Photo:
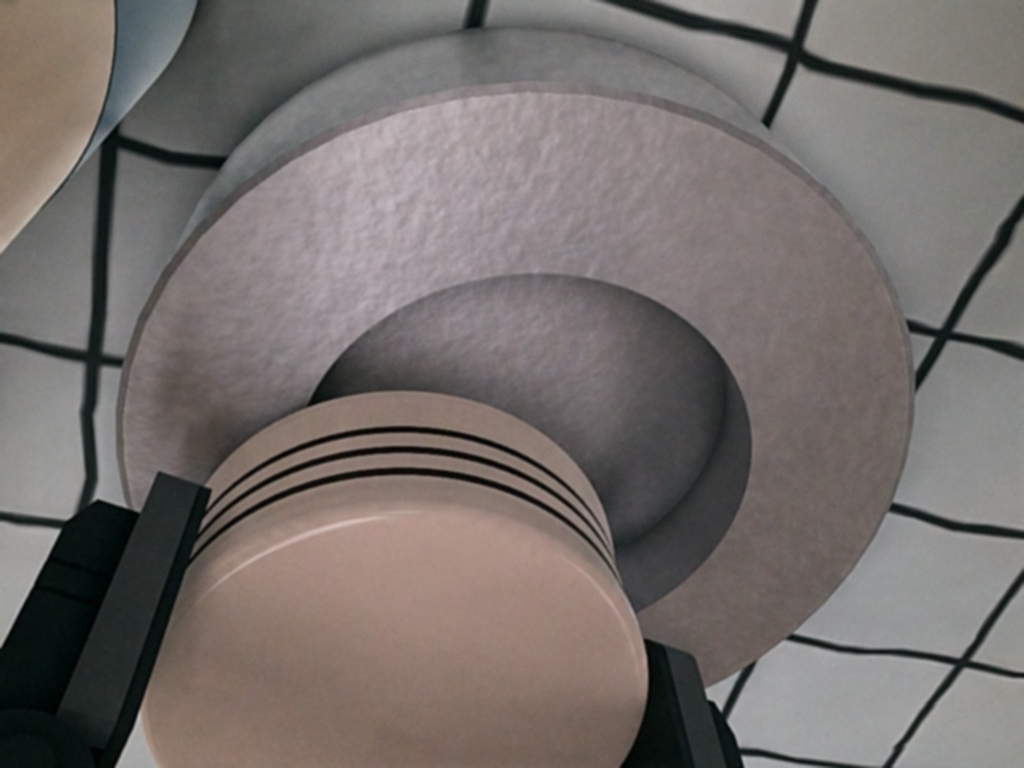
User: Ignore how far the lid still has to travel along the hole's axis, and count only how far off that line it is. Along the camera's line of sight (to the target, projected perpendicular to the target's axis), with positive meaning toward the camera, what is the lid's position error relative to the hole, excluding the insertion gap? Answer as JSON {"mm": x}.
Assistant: {"mm": -12.5}
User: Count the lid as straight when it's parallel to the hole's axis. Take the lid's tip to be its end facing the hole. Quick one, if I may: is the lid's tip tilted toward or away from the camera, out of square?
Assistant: Away
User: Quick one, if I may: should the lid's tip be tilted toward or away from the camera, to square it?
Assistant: Toward
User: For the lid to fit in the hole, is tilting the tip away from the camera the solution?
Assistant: No
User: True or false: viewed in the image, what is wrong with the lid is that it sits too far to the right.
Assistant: False
